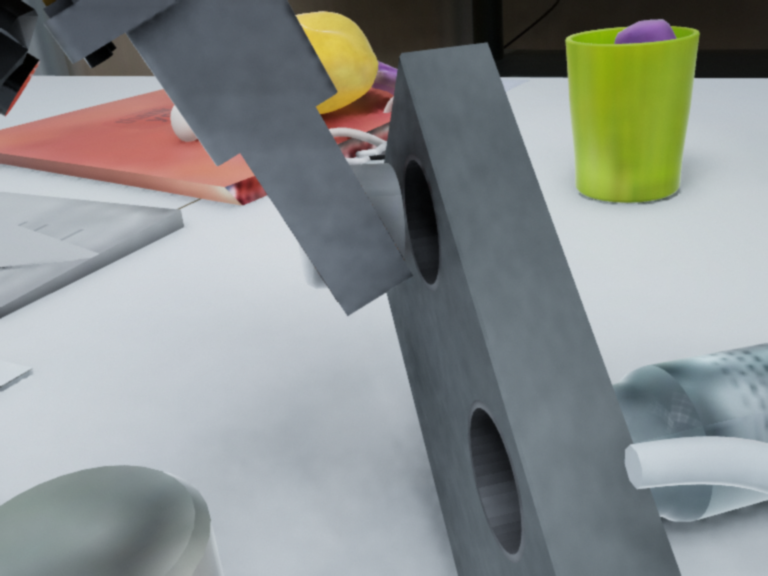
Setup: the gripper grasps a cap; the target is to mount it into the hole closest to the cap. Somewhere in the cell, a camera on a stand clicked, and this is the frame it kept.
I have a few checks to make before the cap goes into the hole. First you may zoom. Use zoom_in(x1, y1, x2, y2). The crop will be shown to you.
zoom_in(310, 110, 540, 340)
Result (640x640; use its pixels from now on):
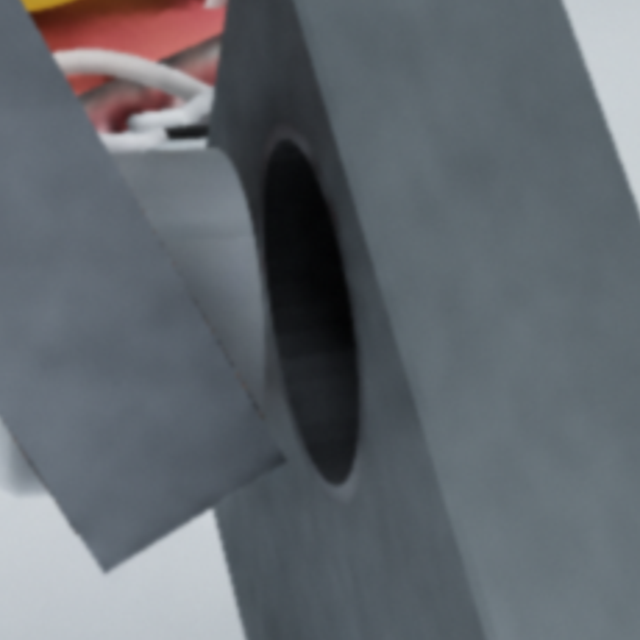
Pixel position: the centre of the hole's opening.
(308, 314)
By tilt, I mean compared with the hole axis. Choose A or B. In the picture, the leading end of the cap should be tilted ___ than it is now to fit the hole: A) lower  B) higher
B
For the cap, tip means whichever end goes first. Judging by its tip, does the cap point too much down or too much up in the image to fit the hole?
down
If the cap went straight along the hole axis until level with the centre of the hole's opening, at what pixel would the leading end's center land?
(297, 303)
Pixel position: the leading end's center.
(221, 316)
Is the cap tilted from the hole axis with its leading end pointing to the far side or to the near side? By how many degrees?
Far side, 3°
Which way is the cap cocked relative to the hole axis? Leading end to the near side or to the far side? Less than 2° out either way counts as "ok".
Far side
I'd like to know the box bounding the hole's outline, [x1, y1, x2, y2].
[263, 139, 359, 486]
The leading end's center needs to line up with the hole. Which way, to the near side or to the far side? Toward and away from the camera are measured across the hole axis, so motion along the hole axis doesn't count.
Near side
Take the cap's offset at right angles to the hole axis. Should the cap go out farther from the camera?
No
